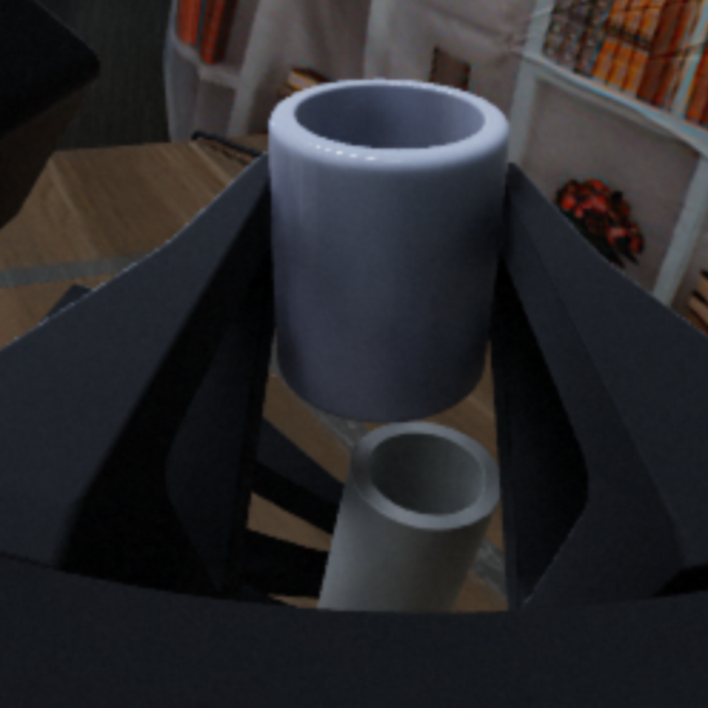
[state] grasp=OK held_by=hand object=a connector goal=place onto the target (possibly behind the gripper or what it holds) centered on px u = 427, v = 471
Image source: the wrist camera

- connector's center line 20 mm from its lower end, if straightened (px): x=403, y=253
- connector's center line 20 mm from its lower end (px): x=385, y=252
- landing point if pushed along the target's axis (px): x=364, y=435
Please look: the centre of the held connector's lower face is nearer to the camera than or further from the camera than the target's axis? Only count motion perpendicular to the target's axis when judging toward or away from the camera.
further
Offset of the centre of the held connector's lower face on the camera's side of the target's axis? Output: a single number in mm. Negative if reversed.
-5.3
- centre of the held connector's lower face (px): x=381, y=357
